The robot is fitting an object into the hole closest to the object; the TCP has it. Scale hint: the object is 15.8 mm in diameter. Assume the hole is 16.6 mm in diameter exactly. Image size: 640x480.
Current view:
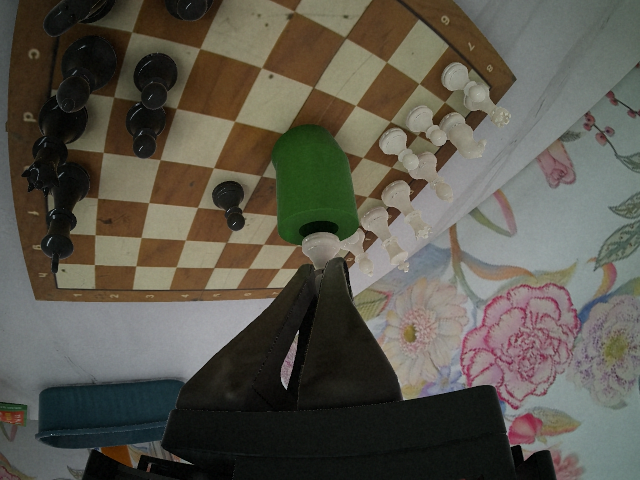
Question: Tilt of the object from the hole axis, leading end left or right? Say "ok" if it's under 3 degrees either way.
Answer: ok

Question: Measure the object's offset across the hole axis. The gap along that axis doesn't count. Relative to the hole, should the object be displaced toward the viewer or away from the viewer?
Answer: Toward the viewer

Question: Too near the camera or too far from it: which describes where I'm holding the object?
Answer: Too far from it.

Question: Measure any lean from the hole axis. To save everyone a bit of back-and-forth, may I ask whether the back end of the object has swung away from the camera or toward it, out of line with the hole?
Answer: Toward

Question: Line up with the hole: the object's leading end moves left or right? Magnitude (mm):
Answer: Left, 0.3 mm

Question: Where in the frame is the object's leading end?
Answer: [320, 241]

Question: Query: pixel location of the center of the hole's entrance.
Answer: [318, 230]

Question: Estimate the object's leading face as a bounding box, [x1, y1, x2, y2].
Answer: [301, 231, 339, 250]

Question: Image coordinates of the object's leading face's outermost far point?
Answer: [321, 250]

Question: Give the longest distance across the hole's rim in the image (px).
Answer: 40 px

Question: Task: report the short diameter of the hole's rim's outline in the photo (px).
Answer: 17 px

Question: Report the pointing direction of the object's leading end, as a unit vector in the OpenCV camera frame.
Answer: [-0.07, -0.86, 0.50]

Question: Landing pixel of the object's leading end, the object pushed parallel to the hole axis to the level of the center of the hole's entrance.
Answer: [319, 234]
